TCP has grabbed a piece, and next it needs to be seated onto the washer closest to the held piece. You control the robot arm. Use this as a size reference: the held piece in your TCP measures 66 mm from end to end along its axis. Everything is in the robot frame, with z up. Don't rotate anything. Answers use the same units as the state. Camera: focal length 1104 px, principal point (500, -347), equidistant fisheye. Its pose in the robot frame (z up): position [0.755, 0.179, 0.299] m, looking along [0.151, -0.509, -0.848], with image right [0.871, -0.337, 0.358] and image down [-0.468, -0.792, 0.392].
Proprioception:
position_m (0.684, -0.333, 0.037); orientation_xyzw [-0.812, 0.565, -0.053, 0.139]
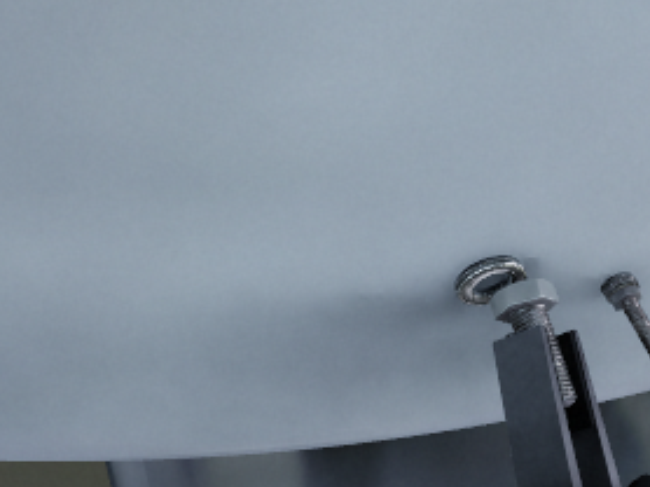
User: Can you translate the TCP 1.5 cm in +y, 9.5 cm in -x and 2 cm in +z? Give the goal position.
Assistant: (0.589, -0.318, 0.057)
